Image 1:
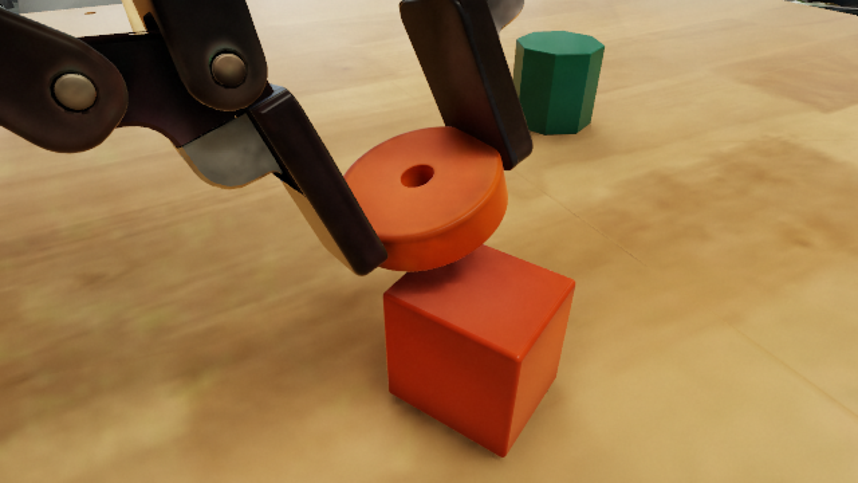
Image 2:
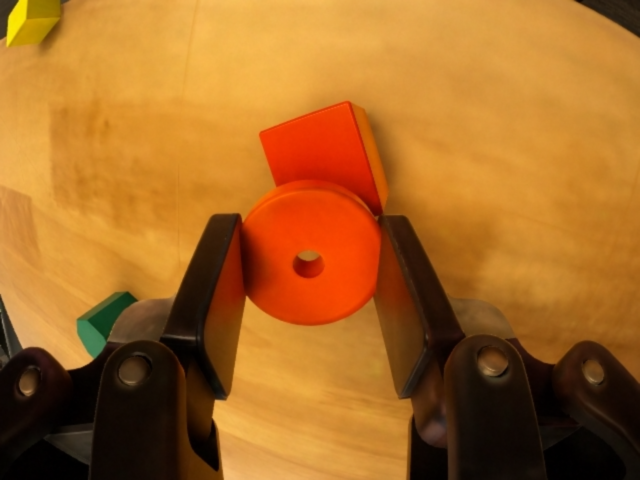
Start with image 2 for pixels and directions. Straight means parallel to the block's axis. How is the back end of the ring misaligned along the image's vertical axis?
Tilted down
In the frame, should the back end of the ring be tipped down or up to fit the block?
up
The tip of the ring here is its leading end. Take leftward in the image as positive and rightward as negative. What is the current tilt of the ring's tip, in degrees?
16.9°
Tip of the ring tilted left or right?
Left
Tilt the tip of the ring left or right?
Right
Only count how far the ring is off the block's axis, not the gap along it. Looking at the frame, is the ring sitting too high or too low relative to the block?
Too low
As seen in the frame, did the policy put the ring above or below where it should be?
Below
